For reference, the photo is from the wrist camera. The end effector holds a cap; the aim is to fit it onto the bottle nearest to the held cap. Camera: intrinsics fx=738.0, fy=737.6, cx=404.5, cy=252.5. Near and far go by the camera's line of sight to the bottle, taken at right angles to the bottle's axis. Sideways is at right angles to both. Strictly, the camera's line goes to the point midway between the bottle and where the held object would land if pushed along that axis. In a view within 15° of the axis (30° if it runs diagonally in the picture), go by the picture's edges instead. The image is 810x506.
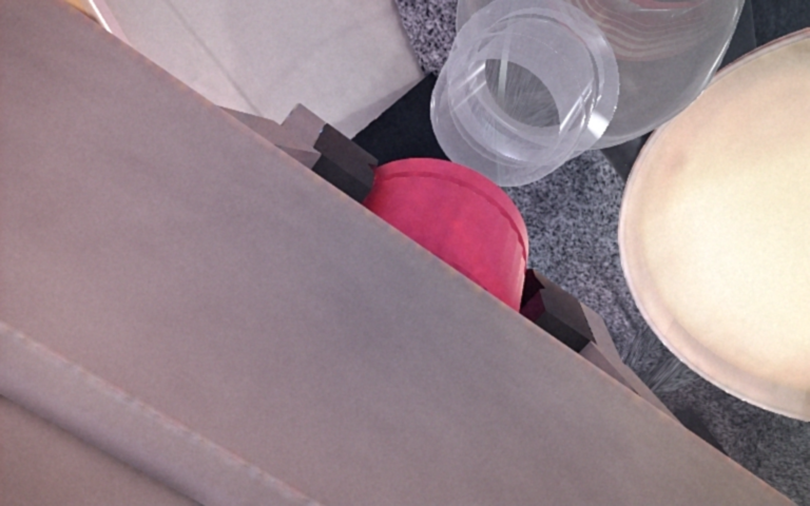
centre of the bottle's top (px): x=497, y=121
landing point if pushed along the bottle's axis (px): x=477, y=184
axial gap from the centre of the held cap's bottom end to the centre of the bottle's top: 20.8 mm

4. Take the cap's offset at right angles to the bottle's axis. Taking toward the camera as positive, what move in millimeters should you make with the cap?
12.6 mm

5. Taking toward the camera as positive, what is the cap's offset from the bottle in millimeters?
-12.6 mm
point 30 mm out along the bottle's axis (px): x=425, y=204
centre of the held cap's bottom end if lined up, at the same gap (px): x=450, y=175
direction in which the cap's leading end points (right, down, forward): [0.20, -0.60, 0.77]
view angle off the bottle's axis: 30°
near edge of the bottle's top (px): x=542, y=65

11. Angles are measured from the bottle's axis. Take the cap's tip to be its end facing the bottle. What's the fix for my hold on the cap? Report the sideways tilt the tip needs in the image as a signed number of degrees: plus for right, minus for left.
13°

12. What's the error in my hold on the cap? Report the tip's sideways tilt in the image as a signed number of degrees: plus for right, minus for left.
-13°
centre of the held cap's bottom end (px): x=430, y=242
